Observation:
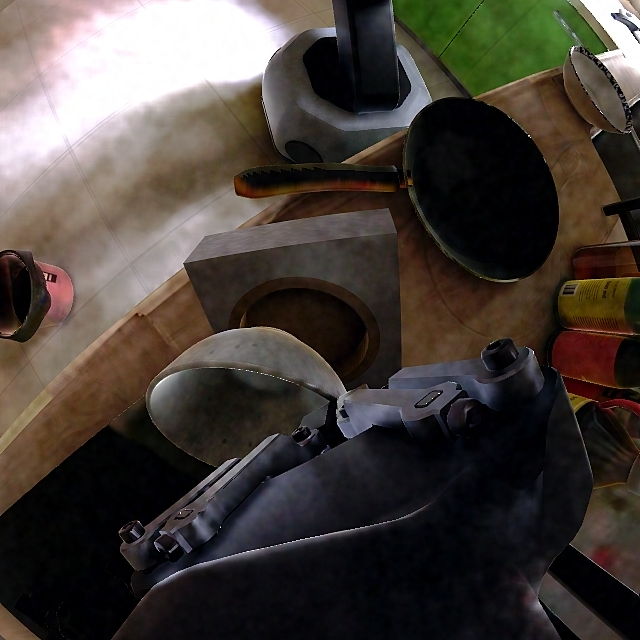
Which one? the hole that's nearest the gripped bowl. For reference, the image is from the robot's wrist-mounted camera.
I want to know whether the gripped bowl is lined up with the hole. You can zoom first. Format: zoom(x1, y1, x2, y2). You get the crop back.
zoom(140, 250, 420, 530)
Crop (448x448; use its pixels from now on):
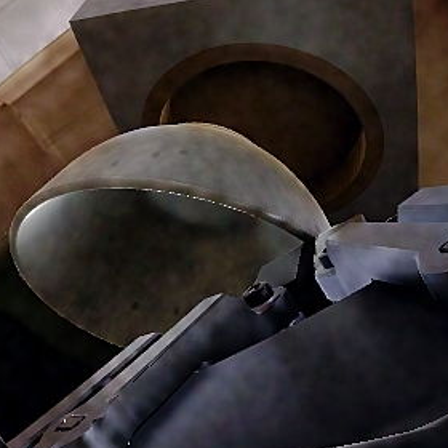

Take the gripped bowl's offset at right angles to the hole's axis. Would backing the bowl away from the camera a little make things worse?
No

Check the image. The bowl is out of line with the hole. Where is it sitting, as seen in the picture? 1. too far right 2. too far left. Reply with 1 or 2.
2

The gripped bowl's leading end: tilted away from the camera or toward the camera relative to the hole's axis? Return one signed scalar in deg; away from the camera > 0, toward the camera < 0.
-2

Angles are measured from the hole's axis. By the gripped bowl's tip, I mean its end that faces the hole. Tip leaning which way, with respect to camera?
Toward the camera.
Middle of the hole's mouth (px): [260, 148]
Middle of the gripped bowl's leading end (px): [205, 170]
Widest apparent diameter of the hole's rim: 207 px
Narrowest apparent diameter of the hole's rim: 153 px
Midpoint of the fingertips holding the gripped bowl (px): [330, 237]
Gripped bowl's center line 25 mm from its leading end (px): [193, 222]
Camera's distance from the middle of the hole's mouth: 22.2 cm
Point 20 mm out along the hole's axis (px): [255, 182]
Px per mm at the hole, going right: 2.4
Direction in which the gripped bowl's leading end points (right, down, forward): [0.06, -0.65, 0.76]
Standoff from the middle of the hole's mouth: 22.9 mm
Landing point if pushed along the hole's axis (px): [215, 131]
